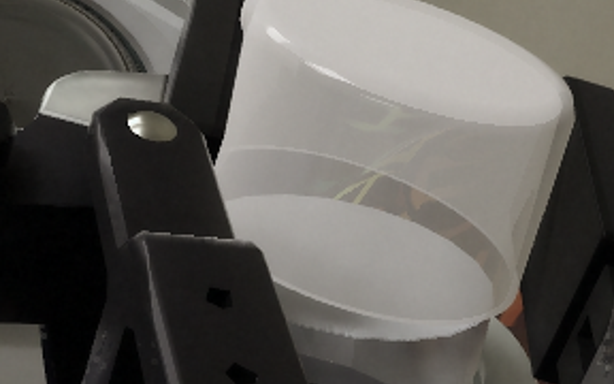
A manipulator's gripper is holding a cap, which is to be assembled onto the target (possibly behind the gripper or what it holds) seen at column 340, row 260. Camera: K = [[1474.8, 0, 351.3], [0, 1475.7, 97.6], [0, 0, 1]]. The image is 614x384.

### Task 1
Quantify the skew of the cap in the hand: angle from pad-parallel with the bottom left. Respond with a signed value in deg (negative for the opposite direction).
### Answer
0.0
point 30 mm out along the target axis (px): [389, 38]
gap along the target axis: 2.9 mm
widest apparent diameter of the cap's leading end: 355 px
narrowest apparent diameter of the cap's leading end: 143 px
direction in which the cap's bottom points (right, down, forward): [-0.30, 0.90, 0.32]
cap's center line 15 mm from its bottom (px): [386, 124]
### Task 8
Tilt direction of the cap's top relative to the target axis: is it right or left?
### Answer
right
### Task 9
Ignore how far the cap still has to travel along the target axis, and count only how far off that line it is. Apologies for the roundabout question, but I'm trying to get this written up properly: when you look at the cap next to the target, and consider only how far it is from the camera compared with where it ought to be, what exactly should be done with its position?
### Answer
Move it closer to the camera
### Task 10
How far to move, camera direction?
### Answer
3.9 mm toward the camera.
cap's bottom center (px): [351, 228]
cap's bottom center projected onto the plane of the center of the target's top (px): [346, 248]
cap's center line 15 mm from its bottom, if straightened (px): [374, 121]
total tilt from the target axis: 5.9 degrees
